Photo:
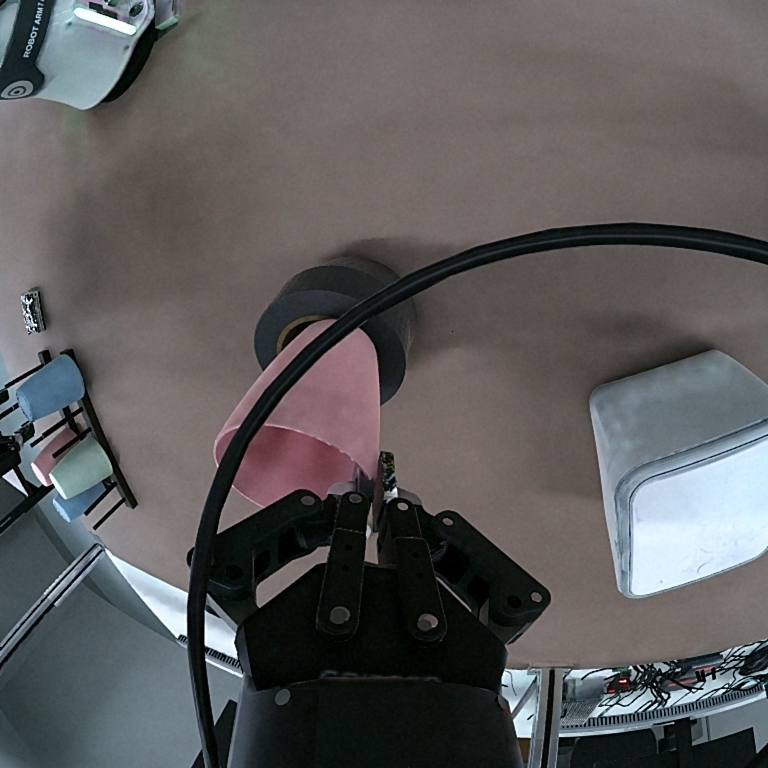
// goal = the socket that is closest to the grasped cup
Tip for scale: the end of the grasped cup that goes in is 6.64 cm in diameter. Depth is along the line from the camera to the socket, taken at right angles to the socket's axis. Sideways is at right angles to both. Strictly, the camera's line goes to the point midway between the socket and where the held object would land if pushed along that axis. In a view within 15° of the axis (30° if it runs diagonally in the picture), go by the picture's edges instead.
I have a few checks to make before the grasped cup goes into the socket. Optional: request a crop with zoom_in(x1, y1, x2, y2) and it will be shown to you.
zoom_in(170, 220, 480, 530)
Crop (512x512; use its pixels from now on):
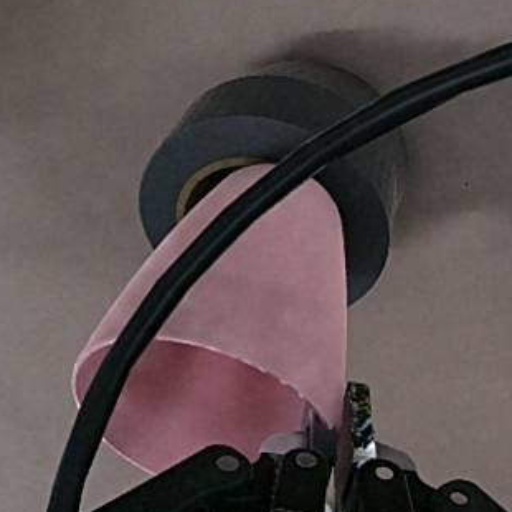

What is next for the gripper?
Move the grasped cup 4.7 mm left and 14.2 mm to the far side. Then guide it straight in.

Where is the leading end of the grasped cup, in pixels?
(276, 218)

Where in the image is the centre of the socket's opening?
(258, 232)

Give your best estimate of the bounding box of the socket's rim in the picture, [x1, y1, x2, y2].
[184, 165, 337, 289]

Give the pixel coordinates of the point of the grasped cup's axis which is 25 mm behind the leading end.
(261, 257)

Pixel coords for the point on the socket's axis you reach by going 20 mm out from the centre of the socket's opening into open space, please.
(246, 263)

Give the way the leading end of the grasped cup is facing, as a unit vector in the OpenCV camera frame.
[0.13, -0.65, 0.75]

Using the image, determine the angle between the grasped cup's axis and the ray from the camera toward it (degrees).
39

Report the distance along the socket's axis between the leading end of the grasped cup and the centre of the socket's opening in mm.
4.0 mm

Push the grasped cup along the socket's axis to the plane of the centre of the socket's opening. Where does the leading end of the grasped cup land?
(278, 212)

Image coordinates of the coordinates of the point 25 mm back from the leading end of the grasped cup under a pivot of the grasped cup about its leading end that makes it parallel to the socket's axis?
(261, 258)
